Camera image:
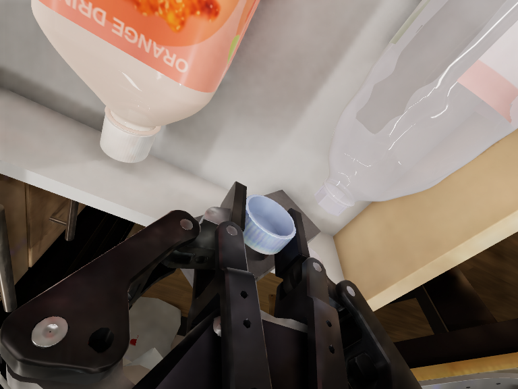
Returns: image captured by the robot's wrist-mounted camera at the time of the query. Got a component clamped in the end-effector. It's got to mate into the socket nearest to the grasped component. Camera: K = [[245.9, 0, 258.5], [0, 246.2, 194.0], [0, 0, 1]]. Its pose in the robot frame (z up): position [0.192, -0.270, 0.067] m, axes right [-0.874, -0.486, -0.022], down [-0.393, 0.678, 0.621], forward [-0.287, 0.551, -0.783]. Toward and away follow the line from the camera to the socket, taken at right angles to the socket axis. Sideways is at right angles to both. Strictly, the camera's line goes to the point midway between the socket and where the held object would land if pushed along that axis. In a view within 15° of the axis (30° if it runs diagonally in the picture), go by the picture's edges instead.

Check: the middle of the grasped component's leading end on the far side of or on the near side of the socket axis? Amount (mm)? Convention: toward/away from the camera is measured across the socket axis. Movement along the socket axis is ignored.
near side, 19.6 mm

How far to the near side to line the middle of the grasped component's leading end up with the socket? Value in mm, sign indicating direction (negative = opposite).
-19.6

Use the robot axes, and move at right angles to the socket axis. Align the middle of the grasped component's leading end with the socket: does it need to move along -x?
yes

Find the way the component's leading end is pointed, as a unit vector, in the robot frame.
[0.03, 1.00, 0.09]

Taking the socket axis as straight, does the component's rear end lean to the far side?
yes

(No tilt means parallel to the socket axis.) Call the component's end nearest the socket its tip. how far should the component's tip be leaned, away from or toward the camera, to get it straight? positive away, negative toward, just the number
+6°

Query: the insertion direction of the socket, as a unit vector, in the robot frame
[0.00, 1.00, 0.00]

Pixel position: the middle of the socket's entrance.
(249, 239)

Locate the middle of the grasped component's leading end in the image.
(257, 232)

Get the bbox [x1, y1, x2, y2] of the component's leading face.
[232, 211, 281, 255]

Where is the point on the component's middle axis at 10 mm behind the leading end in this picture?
(267, 220)

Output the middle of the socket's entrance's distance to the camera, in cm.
17.3 cm

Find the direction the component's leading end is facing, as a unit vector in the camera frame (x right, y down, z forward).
[-0.51, 0.72, 0.47]

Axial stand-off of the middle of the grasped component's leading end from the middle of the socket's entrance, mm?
26.4 mm

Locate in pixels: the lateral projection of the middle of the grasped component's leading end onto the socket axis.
(269, 214)

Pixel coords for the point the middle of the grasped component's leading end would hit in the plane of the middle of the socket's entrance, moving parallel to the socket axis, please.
(237, 257)

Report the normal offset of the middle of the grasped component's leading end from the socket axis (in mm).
19.7 mm
